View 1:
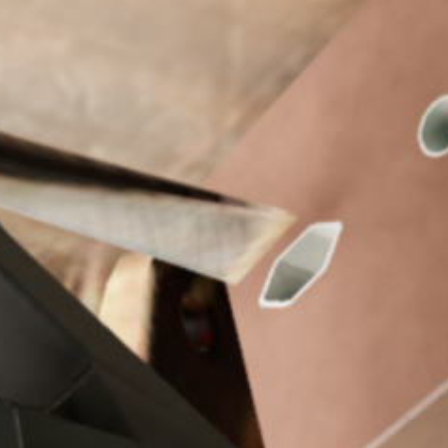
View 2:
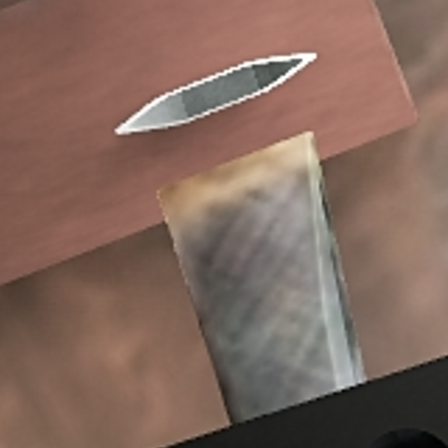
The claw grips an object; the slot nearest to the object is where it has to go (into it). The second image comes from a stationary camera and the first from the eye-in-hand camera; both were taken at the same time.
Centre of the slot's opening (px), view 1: (299, 265)
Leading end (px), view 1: (264, 249)
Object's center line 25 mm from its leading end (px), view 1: (141, 212)
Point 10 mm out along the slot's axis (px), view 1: (249, 246)
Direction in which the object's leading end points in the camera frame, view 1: [0.83, 0.29, 0.48]
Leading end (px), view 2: (234, 162)
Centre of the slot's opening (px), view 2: (215, 93)
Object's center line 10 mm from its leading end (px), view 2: (259, 255)
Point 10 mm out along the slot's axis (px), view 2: (247, 185)
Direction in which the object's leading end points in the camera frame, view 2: [-0.26, -0.81, 0.53]
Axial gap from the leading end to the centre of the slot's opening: 7 mm
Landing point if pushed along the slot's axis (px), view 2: (211, 95)
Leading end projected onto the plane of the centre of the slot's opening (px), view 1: (301, 263)
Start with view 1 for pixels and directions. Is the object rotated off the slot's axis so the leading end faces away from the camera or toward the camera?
Away
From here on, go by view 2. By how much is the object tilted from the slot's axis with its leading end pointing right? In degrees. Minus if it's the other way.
3
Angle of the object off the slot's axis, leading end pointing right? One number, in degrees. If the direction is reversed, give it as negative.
3
